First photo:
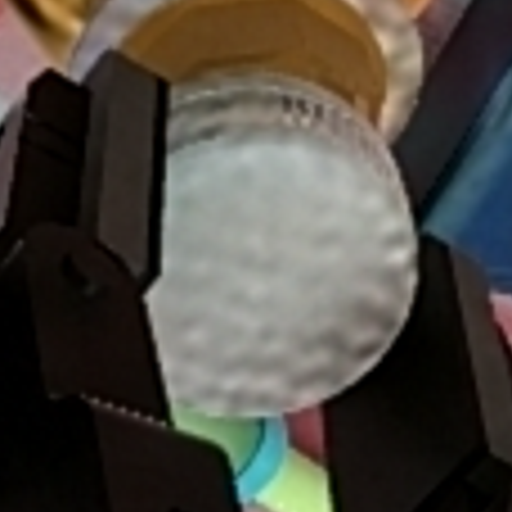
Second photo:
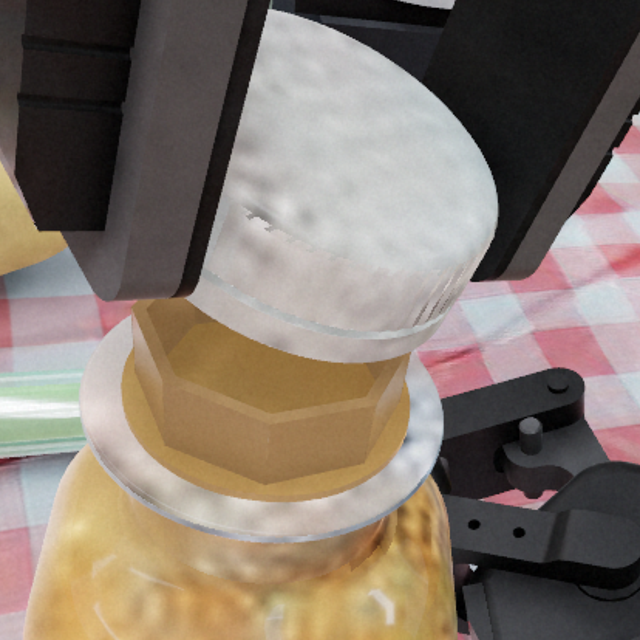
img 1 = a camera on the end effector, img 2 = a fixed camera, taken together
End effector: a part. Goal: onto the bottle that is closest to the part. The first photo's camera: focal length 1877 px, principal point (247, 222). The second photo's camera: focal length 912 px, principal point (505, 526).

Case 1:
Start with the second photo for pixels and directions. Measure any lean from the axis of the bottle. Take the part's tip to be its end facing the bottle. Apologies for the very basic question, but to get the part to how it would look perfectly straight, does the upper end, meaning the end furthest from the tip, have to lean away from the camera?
Yes
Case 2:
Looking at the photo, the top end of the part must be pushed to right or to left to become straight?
left
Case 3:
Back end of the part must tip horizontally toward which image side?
Left
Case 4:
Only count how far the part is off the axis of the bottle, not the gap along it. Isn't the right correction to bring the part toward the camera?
Yes
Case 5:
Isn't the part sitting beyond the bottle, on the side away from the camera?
Yes
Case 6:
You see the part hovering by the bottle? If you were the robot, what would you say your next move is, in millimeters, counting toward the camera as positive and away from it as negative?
+3 mm
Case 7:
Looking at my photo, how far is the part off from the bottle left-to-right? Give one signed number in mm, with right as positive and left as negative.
+1 mm
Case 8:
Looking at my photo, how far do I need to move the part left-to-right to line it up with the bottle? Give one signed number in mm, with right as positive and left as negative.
-1 mm
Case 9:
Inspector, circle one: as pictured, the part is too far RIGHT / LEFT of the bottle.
Right
